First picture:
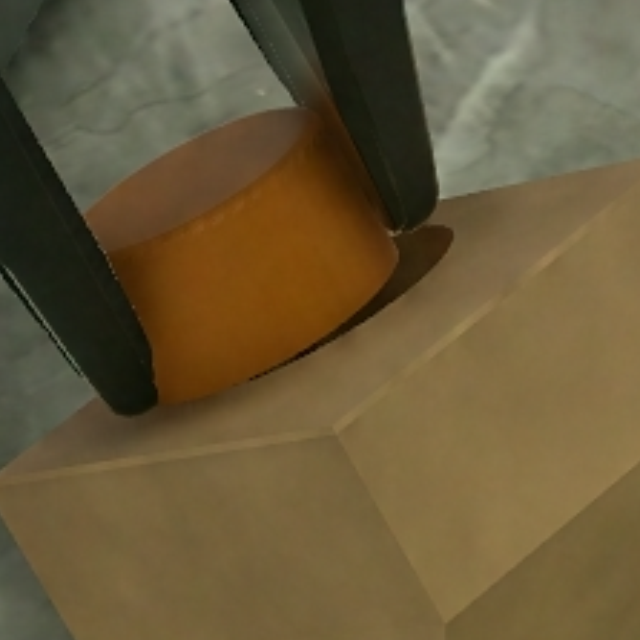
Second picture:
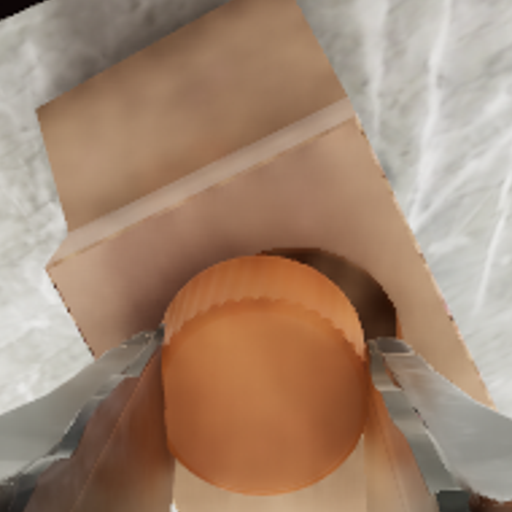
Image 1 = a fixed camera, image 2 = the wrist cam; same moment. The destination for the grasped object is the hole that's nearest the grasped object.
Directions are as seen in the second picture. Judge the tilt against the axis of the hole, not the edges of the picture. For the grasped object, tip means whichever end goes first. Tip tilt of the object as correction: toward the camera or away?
As correction, the tip should be tilted 4° away from the camera.

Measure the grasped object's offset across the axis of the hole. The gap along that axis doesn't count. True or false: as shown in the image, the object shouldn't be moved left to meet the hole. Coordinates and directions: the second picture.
True

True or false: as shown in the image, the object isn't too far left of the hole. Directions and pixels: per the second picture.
False

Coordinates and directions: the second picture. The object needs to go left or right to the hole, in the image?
Right
